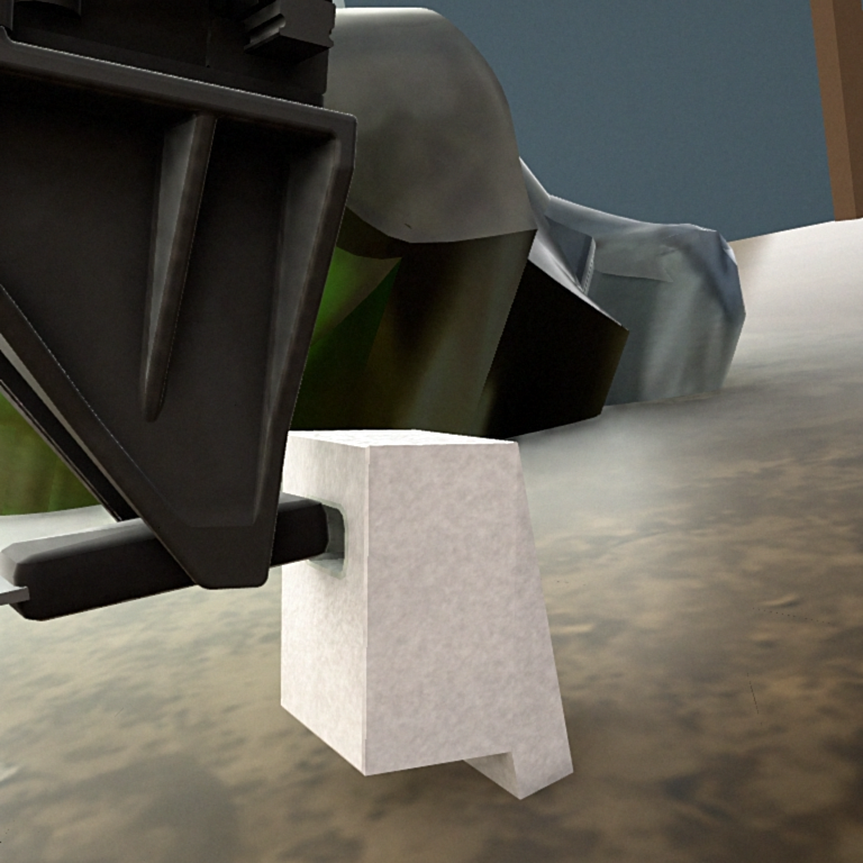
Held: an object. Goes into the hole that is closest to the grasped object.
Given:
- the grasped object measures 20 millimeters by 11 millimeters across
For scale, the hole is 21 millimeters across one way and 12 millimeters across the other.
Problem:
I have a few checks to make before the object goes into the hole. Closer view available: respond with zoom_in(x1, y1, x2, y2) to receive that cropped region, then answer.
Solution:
zoom_in(0, 200, 520, 720)
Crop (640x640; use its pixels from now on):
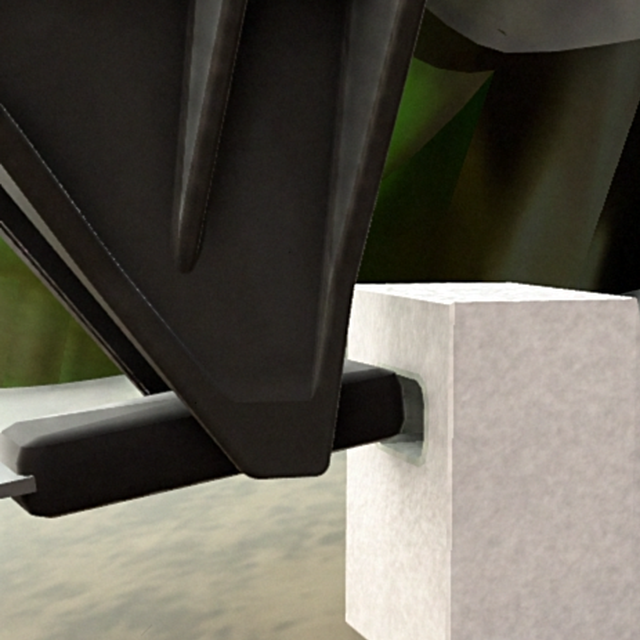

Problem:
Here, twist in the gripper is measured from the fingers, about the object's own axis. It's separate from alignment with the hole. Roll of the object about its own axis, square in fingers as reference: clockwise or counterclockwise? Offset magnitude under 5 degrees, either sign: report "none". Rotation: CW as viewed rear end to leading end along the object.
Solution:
none

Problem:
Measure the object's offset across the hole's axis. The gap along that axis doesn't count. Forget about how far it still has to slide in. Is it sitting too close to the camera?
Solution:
No

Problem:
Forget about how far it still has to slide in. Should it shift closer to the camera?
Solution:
Yes

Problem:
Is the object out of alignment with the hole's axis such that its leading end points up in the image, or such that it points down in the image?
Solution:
up

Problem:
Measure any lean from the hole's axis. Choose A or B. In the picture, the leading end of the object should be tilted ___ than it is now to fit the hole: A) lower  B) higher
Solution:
A

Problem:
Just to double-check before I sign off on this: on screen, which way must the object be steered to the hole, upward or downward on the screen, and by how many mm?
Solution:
Downward, 3.1 mm

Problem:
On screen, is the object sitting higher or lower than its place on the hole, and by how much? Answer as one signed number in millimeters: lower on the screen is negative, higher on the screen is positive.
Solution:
+3.1 mm

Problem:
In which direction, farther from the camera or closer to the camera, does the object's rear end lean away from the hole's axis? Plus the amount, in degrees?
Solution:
closer, 4.3 degrees

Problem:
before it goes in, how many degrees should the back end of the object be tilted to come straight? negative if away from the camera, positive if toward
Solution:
-4.3°

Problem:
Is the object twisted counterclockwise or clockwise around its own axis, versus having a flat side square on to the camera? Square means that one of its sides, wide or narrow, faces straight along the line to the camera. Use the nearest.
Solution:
clockwise
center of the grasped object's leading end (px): (383, 393)
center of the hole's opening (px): (397, 413)
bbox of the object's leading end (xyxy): [357, 359, 412, 430]
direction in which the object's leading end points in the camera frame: [0.84, -0.15, 0.53]
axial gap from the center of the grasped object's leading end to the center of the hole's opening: 1.8 mm
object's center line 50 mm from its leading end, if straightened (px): (43, 411)
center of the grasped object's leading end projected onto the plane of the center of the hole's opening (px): (394, 393)
